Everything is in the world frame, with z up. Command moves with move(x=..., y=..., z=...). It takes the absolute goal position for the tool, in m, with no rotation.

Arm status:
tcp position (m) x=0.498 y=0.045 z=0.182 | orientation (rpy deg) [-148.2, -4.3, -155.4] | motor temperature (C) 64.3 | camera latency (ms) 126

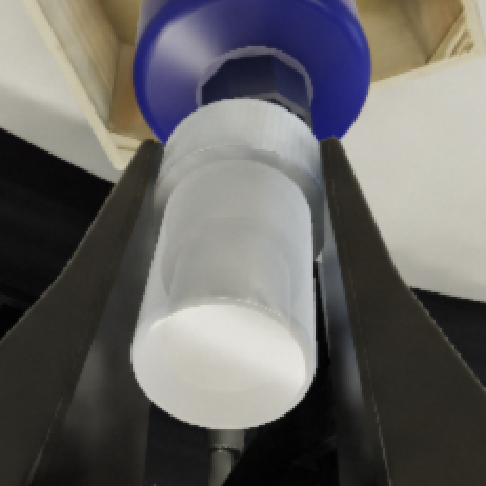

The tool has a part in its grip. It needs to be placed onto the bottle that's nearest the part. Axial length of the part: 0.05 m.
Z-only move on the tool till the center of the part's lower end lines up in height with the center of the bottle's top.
move(x=0.498, y=0.045, z=0.165)
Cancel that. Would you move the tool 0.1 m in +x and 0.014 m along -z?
move(x=0.598, y=0.045, z=0.168)
